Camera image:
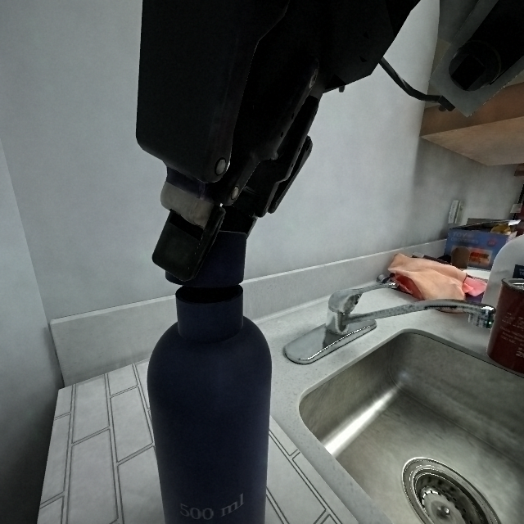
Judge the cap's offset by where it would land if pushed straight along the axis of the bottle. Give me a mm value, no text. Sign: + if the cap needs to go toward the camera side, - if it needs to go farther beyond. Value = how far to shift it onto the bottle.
4

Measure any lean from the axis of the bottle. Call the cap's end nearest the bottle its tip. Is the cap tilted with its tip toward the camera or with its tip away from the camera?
It's tilted 6° with its tip toward the camera.

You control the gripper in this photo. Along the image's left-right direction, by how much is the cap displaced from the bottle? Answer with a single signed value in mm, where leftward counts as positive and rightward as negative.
+2 mm

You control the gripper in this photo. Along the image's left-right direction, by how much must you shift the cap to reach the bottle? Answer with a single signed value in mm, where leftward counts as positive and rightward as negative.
-2 mm

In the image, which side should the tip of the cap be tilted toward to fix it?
Right

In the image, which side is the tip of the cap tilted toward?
Left

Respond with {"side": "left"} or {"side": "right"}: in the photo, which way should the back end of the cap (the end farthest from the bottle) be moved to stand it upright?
{"side": "left"}
